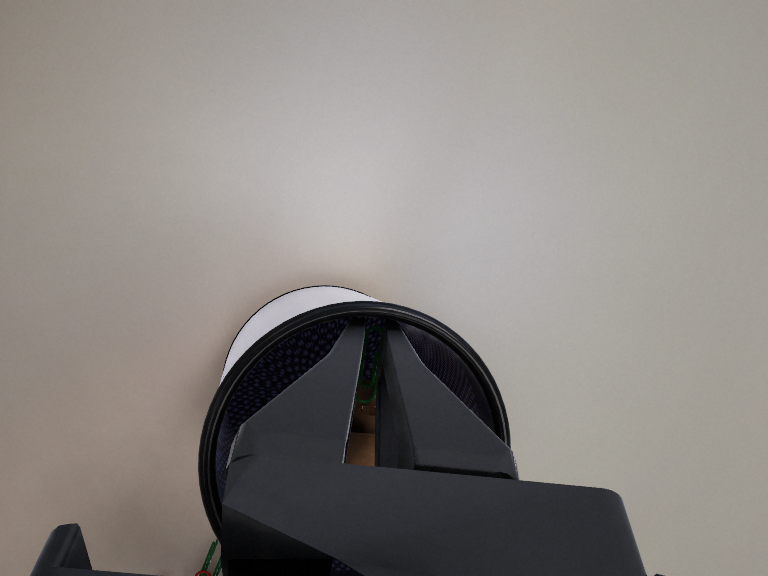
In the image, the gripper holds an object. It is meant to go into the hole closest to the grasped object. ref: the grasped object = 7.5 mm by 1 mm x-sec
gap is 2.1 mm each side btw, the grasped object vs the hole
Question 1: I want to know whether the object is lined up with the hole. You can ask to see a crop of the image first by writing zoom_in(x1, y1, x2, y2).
zoom_in(290, 310, 420, 440)
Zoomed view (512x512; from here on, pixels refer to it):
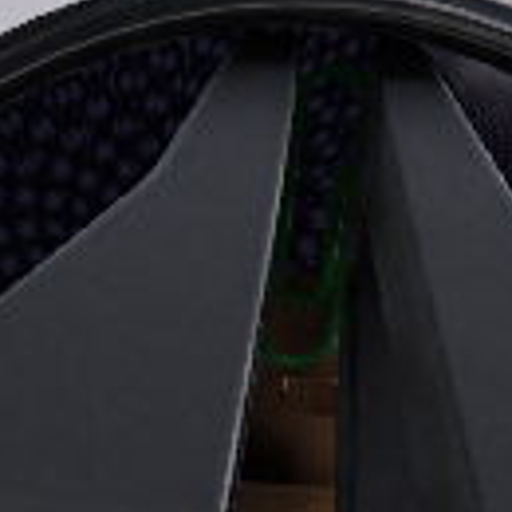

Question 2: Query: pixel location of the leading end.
(289, 367)

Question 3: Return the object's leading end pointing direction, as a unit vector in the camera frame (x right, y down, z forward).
[-0.12, 0.91, 0.40]

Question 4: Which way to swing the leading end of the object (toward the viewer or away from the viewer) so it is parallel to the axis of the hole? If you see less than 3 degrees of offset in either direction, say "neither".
neither

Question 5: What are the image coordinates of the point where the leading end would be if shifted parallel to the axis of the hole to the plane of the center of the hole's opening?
(286, 392)

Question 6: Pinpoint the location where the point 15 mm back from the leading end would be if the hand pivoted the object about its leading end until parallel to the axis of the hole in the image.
(306, 203)

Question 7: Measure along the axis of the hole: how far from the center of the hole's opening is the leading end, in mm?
2 mm

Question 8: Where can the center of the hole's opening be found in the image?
(354, 399)

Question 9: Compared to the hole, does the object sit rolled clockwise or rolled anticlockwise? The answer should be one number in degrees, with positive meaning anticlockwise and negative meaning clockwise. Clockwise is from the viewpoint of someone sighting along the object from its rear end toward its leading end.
+4

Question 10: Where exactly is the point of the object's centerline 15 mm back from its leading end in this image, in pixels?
(310, 205)

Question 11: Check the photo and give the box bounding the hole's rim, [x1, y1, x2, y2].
[280, 375, 428, 423]

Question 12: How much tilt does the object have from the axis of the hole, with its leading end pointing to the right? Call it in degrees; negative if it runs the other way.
-1

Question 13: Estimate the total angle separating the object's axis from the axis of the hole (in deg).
1
